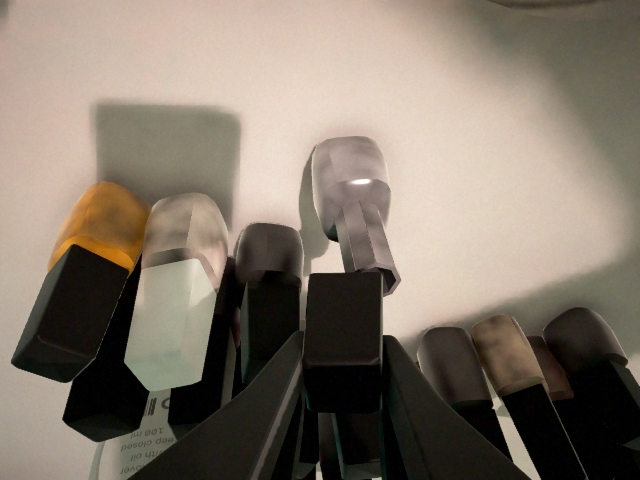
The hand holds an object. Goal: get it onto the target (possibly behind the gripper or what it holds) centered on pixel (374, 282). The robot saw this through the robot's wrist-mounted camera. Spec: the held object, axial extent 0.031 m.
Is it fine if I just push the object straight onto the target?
Not yet. Swing the object's rear end 7 degrees right and 14 degrees away from the camera, pivoting on its leading end. Shift the object 8.6 mm right and 1.2 mm toward the camera. Then push it straight on.

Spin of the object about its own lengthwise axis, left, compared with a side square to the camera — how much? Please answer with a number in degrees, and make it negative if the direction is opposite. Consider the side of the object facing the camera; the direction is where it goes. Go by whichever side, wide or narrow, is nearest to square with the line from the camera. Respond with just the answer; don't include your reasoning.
5

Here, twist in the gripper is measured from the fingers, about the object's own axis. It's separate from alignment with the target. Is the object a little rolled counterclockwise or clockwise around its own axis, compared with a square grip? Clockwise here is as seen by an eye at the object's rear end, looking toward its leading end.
counterclockwise
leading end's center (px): (346, 302)
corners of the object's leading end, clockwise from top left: (308, 273), (382, 271), (383, 331), (313, 331)
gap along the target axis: 4.1 mm
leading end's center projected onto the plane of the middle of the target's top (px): (344, 291)
